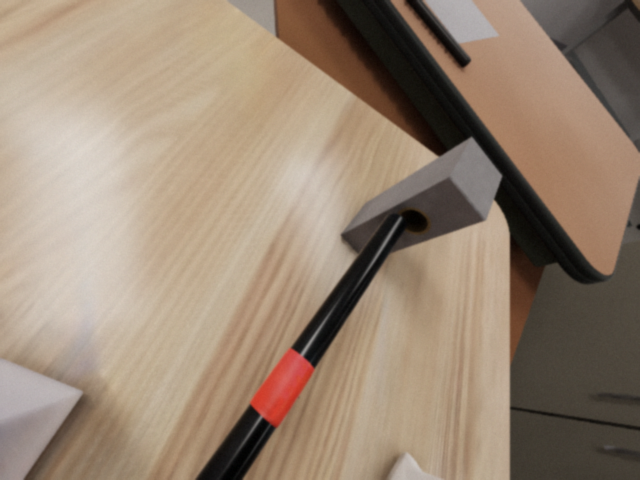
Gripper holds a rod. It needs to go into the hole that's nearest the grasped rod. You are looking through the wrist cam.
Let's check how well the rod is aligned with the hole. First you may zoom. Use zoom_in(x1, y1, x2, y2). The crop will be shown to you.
zoom_in(350, 160, 460, 270)
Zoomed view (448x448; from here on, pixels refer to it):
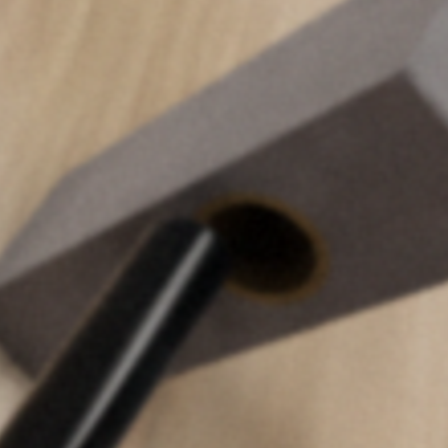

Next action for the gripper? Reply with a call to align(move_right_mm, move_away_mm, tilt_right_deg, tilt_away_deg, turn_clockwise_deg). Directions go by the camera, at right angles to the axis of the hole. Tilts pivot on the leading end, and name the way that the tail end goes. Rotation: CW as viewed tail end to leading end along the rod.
align(6.9, 0.3, 2, -3, 0)

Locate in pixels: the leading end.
(191, 248)

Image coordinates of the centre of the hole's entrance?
(257, 250)

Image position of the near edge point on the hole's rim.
(282, 212)

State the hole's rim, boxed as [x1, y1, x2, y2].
[201, 203, 316, 294]

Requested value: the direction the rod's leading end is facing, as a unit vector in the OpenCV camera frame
[0.57, -0.66, 0.49]

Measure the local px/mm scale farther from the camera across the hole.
5.9

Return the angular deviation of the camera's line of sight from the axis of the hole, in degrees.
44 degrees

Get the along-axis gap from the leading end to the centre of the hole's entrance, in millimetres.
5.5 mm

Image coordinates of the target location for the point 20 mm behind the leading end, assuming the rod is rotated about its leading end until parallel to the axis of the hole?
(122, 355)

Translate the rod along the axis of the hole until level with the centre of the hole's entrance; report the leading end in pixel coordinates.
(208, 221)
